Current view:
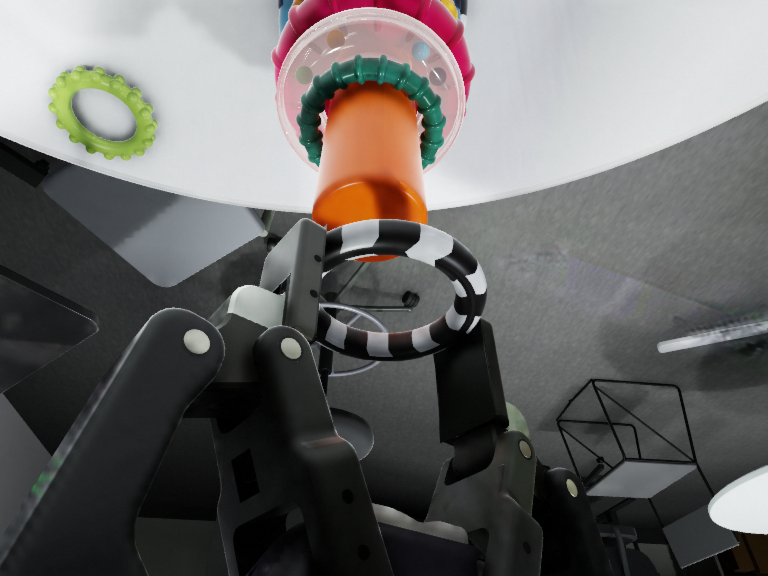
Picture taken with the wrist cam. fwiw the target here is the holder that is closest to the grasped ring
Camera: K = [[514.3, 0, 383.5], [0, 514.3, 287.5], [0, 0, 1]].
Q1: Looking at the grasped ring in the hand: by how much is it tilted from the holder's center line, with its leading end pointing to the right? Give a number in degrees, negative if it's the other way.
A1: 1
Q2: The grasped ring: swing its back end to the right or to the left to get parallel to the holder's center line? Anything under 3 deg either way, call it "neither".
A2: neither
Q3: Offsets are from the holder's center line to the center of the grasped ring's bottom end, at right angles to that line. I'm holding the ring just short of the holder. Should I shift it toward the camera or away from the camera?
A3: I should shift it away from the camera.
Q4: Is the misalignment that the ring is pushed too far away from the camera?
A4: No
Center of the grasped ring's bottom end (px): (385, 285)
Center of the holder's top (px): (369, 226)
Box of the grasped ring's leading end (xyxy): [292, 215, 479, 338]
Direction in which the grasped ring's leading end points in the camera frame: [0.01, -0.76, 0.65]
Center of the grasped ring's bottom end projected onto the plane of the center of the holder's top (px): (385, 223)
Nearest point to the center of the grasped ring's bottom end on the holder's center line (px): (368, 288)
